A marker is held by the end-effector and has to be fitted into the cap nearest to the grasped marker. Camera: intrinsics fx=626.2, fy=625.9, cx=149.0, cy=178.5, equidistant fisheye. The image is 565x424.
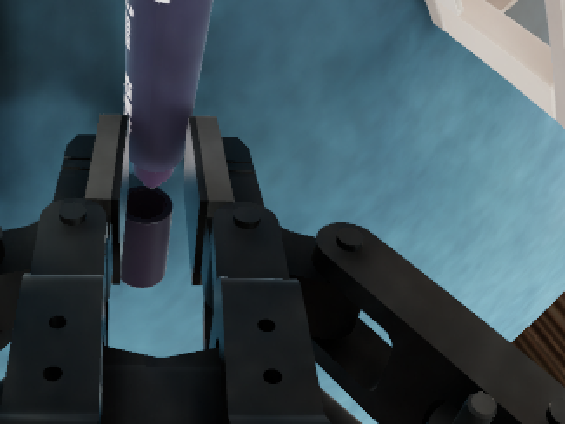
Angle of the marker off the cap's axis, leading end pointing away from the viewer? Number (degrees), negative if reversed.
22.4
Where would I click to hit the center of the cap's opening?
(145, 203)
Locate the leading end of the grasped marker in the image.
(151, 186)
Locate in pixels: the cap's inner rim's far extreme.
(145, 190)
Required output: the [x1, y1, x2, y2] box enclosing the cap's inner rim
[124, 190, 165, 217]
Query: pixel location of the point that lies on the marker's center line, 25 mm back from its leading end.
(155, 146)
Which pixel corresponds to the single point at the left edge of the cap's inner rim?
(124, 202)
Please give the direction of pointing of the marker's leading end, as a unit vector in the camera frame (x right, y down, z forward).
[-0.04, 0.45, 0.89]
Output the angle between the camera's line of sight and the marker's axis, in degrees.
26.0
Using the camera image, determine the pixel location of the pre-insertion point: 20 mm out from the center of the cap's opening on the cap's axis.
(148, 153)
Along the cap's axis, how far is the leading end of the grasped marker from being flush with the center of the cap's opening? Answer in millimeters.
8 mm
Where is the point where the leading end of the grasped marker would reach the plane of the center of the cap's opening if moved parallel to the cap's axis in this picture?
(150, 204)
